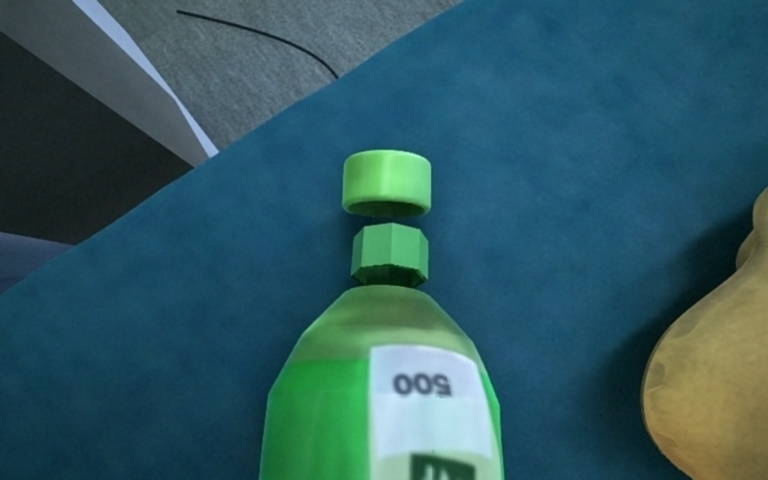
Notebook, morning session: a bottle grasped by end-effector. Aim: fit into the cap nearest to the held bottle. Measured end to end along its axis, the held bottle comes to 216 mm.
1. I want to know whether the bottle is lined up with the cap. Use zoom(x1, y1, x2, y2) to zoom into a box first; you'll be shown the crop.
zoom(240, 140, 580, 480)
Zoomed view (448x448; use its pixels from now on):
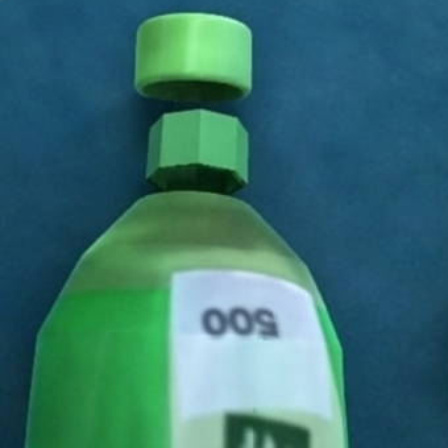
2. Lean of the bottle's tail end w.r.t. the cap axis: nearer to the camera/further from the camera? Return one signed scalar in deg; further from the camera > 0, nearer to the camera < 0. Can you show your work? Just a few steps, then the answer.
If it were straight, the bottle would be seen about 82° from end-on
It's seen about 65° from end-on
Its tail end leans 82 - 65 = 17° nearer to the camera, so its leading end points further from the camera
So: -17
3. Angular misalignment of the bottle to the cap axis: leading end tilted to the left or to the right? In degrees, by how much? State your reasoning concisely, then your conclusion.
Leading end at (198, 130)
50 mm back along its center line: (189, 330)
If it were straight, that would be at (192, 328)
The difference has a component of 2.8 px to the left
At about 4.19 px/mm, that's 2.8 / 4.19 = 0.7 mm
Its tail end leans asin(0.7 / 50) = 1° that way, so its leading end points to the right
So: 1° right
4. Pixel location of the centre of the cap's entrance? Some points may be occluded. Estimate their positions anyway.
(192, 91)
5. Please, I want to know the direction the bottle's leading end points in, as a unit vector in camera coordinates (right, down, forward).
[0.05, -0.91, 0.42]
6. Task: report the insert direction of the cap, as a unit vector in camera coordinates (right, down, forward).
[0.04, -0.99, 0.15]
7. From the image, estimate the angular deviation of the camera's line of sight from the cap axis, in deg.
78
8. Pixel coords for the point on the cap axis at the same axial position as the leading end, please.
(191, 129)
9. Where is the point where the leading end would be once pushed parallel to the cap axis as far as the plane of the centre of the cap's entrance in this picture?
(200, 92)
